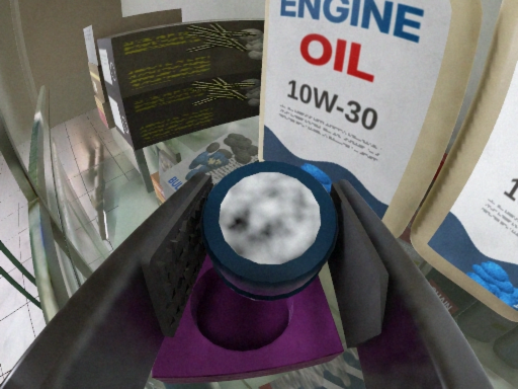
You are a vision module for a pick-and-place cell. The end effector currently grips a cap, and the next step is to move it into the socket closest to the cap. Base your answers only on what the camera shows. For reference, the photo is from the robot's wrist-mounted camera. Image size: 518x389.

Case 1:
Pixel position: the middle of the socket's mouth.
[241, 301]
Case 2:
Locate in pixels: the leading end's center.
[267, 244]
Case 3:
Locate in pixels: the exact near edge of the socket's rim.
[239, 351]
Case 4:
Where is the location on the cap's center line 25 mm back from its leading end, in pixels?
[270, 214]
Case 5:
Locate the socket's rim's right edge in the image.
[293, 301]
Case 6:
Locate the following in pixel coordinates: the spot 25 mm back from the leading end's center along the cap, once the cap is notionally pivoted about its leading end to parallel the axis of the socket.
[272, 191]
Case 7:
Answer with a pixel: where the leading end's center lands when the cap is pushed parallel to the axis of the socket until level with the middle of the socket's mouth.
[264, 279]
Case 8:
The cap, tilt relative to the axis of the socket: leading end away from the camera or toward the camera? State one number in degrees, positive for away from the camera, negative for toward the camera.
18
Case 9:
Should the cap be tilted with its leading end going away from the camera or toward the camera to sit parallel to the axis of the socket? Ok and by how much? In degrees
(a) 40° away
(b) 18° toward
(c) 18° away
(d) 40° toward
b
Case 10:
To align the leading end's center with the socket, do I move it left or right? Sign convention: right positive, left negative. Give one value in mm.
-9.7
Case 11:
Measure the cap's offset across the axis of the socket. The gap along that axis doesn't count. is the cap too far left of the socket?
no
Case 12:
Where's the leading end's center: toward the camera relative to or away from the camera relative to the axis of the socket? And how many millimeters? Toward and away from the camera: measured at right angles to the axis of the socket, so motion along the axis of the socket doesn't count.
away, 10.9 mm
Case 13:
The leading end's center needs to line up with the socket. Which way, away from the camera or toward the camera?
toward
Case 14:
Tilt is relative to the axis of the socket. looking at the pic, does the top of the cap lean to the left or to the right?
left
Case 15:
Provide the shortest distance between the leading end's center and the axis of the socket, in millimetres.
14.6 mm
